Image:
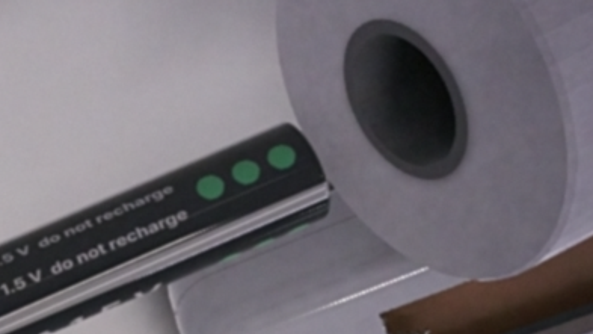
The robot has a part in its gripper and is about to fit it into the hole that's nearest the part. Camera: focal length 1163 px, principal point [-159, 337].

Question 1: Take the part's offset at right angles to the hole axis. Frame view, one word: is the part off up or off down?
down
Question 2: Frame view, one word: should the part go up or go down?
up
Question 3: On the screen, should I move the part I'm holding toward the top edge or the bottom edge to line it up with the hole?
top
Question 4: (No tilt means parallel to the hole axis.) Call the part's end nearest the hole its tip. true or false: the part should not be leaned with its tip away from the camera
false
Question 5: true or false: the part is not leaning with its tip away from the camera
true
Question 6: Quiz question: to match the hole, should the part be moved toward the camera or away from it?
Away from it
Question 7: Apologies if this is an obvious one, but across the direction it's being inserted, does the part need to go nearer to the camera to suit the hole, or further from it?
further
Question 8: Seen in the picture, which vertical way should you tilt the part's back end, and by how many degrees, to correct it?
Down, 4°
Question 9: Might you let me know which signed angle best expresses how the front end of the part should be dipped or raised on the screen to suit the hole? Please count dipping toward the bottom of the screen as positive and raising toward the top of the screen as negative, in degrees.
-4°
